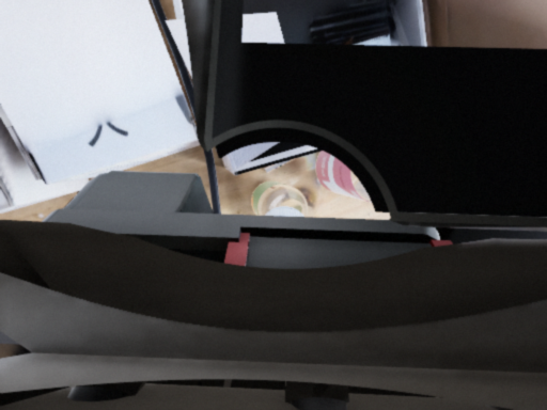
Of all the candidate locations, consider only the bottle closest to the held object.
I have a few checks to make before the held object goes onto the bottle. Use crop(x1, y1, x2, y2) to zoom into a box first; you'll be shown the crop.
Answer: crop(190, 160, 340, 310)
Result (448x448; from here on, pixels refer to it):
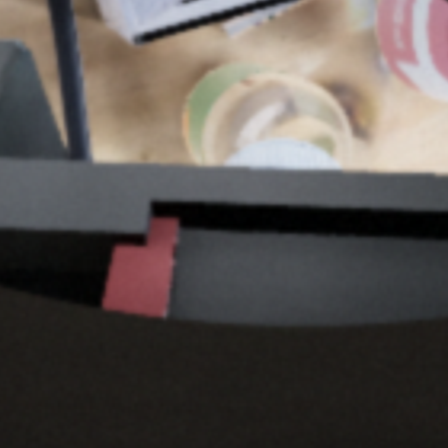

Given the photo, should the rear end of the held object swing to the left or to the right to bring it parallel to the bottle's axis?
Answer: Right

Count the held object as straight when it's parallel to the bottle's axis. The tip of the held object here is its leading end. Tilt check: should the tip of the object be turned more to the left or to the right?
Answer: left

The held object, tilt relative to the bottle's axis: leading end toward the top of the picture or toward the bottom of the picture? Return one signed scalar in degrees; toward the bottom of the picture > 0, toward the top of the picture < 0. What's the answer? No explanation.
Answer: -2

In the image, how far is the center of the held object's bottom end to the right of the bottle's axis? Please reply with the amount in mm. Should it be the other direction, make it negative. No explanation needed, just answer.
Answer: -21.9

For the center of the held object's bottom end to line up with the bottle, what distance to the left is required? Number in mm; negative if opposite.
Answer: -21.9
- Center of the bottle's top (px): x=328, y=178
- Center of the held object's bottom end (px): x=280, y=211
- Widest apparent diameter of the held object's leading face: 151 px
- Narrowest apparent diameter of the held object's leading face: 143 px
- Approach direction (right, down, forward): [-0.25, -0.17, 0.95]
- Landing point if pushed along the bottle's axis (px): x=245, y=178
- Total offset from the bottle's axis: 21.9 mm
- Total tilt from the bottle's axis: 16°
